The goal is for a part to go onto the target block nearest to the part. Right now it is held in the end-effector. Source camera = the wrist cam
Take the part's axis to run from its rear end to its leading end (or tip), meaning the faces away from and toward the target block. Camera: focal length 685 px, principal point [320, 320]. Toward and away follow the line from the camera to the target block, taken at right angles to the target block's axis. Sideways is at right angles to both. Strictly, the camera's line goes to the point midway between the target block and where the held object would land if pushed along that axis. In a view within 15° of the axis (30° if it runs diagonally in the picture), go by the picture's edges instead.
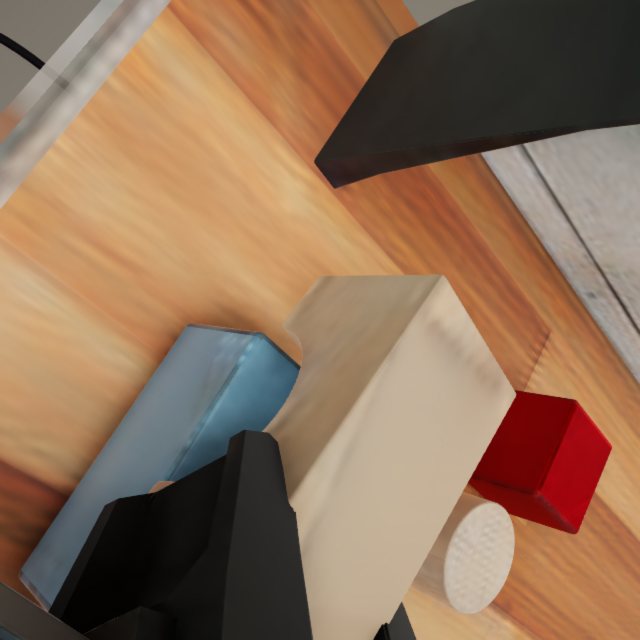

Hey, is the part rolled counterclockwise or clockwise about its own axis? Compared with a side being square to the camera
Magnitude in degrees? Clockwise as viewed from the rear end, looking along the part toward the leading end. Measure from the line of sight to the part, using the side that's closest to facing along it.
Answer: 22.2° clockwise
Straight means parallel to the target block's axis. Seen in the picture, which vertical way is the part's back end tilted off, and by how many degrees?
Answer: Up, 1.6°
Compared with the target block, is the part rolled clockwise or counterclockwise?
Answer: Clockwise
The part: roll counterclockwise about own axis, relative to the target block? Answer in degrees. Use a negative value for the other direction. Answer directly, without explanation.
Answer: -7.3
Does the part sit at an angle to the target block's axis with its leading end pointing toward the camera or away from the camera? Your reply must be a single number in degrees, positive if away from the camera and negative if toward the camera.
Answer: -0.4
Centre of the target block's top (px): [227, 508]
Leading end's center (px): [264, 454]
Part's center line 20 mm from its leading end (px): [338, 479]
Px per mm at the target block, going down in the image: 5.7
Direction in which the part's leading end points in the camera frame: [-0.65, -0.04, 0.76]
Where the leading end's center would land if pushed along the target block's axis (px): [248, 448]
